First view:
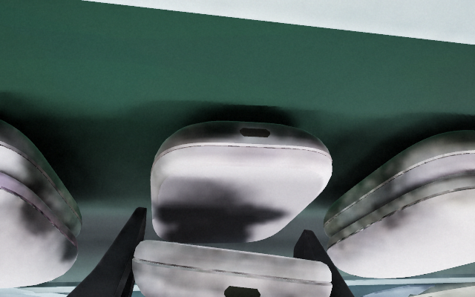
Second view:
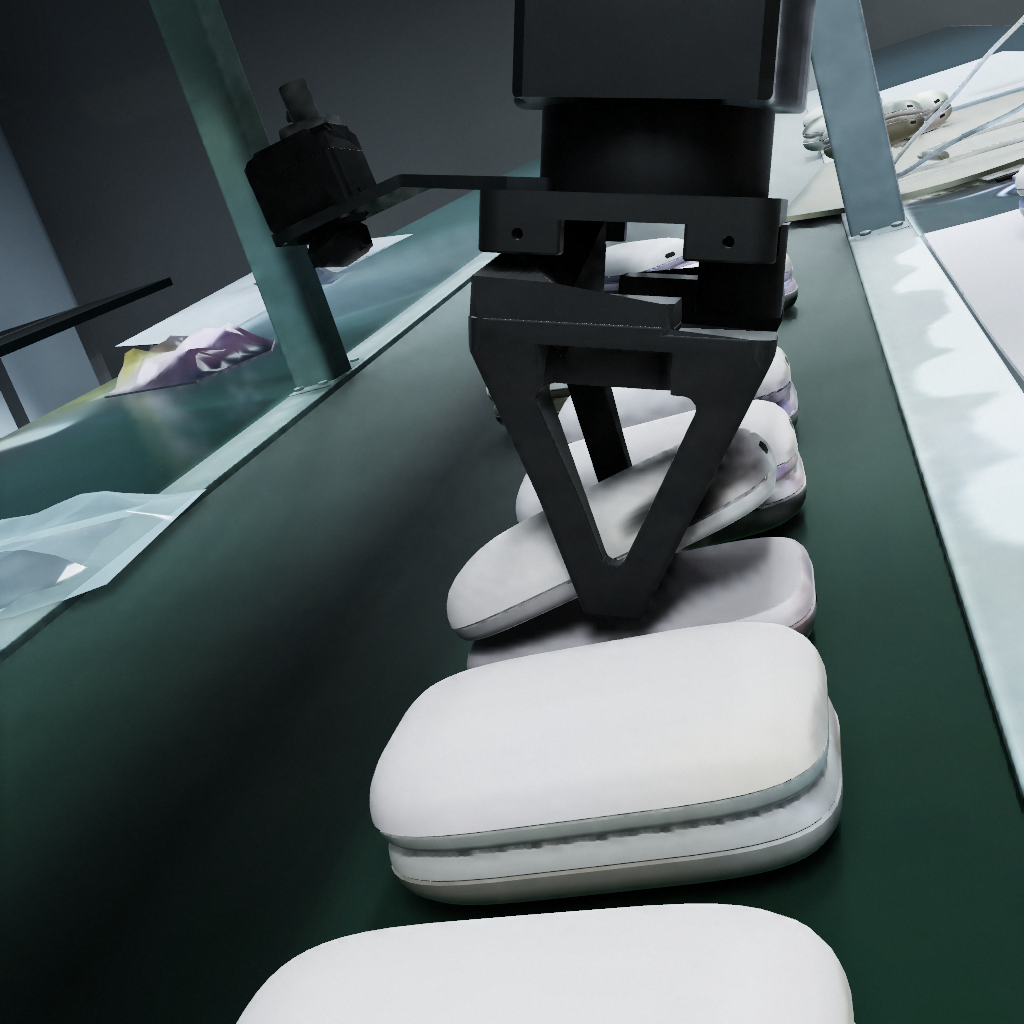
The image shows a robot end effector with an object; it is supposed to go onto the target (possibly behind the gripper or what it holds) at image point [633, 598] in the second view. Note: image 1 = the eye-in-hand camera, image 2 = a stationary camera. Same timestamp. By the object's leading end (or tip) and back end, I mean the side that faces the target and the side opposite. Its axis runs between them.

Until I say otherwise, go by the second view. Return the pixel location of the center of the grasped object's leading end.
(620, 554)

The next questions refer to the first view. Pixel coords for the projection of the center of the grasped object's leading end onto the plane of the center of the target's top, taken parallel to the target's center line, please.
(221, 215)

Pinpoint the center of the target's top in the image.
(228, 215)

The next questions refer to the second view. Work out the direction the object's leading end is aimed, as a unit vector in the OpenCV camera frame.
[0.48, 0.87, 0.11]

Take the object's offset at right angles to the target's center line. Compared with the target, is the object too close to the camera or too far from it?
Too far

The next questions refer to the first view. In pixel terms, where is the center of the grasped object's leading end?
(222, 249)

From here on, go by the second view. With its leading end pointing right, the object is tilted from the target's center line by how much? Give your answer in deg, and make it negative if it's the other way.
11.3

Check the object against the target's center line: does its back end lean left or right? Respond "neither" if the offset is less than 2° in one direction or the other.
Left

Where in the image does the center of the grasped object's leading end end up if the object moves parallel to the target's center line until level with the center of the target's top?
(633, 594)

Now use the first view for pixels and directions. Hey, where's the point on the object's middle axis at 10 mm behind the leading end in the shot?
(218, 278)

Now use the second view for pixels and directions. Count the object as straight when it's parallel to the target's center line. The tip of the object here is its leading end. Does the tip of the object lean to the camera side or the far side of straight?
It leans to the camera side, by 10.2°.

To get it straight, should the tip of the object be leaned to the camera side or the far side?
Lean it 10.2° to the far side.

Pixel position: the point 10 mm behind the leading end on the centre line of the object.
(603, 522)

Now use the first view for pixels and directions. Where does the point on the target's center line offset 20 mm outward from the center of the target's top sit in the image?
(230, 270)

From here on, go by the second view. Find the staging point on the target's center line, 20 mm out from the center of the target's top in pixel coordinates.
(613, 532)

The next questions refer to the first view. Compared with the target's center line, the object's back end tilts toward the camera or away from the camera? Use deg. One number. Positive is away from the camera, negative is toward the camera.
12.1

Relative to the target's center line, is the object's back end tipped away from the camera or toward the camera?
Away

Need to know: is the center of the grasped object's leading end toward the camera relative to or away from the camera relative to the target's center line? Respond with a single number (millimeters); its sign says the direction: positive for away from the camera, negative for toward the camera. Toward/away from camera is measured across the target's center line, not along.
0.1
